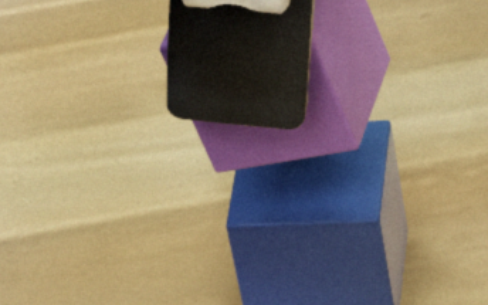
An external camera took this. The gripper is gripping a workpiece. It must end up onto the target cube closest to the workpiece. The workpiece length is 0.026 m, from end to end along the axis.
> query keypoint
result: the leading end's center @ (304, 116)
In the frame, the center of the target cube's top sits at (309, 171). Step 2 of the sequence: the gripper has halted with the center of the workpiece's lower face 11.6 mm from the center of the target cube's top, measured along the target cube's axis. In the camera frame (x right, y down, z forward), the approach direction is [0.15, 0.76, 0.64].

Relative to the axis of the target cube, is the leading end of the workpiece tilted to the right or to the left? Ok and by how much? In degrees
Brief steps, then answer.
Leading end at (304, 116)
10 mm back along its center line: (283, 67)
If it were straight, that would be at (296, 69)
The difference has a component of 12.2 px to the left
At about 6.17 px/mm, that's 12.2 / 6.17 = 2.0 mm
Its tail end leans asin(2.0 / 10) = 12° that way, so its leading end points to the right
Answer: right, 12 degrees
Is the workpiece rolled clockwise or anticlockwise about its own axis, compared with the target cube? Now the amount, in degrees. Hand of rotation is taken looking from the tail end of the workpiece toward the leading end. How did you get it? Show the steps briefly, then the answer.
Across its leading end, its midline runs from (234, 128) to (376, 104)
Matched to the target cube, that would run from (232, 134) to (377, 99)
So it's rolled about 7° clockwise
Answer: clockwise, 7 degrees
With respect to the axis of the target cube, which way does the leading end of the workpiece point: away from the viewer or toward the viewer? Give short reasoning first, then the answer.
If it were straight, the workpiece would be seen about 51° from end-on
It's seen about 60° from end-on
Its tail end leans 60 - 51 = 9° away from the viewer, so its leading end points toward the viewer
Answer: toward
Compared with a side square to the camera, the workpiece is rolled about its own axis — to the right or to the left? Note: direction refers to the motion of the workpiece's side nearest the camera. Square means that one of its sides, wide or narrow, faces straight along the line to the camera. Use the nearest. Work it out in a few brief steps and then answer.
Across its leading end, its midline runs from (234, 128) to (376, 104)
Square to the camera, that would run from (233, 147) to (376, 85)
So it's rolled about 26° to the left
Answer: left
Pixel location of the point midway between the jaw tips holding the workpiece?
(249, 59)
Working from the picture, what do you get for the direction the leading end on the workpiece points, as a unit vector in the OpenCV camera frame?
[0.35, 0.79, 0.51]
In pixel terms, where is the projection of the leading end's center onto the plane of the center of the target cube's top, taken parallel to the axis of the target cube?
(314, 170)
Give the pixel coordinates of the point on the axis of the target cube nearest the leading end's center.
(299, 117)
